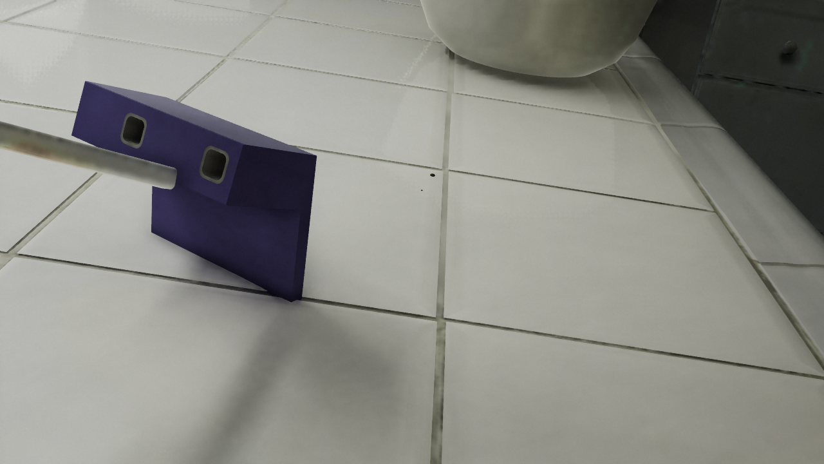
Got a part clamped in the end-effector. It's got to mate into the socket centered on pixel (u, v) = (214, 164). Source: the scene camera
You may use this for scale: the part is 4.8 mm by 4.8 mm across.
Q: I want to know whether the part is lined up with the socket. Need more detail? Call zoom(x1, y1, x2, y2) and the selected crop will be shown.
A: zoom(50, 60, 250, 260)
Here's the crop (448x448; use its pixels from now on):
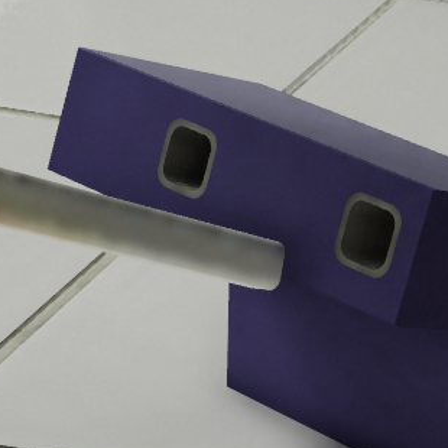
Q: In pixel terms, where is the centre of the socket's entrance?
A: (367, 235)
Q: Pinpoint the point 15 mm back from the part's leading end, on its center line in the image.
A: (149, 235)
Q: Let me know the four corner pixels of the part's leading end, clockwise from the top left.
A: (249, 238), (286, 242), (278, 291), (241, 286)
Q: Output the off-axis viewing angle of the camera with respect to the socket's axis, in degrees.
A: 42
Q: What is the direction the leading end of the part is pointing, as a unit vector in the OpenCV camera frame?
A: [0.44, 0.12, 0.89]
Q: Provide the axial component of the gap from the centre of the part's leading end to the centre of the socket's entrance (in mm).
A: 2.7
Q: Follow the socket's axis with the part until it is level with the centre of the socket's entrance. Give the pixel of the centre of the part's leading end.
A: (283, 266)
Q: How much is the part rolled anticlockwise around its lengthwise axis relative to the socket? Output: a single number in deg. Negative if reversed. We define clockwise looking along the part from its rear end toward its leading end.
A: +13
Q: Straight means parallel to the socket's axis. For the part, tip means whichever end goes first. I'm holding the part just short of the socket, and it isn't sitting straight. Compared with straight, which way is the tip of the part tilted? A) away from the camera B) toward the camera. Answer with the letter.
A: A
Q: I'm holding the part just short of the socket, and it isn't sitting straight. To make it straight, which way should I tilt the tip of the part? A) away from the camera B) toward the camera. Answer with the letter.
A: B
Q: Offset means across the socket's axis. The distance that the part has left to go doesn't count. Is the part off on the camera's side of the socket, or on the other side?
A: the other side
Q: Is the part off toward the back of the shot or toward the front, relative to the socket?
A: Toward the back
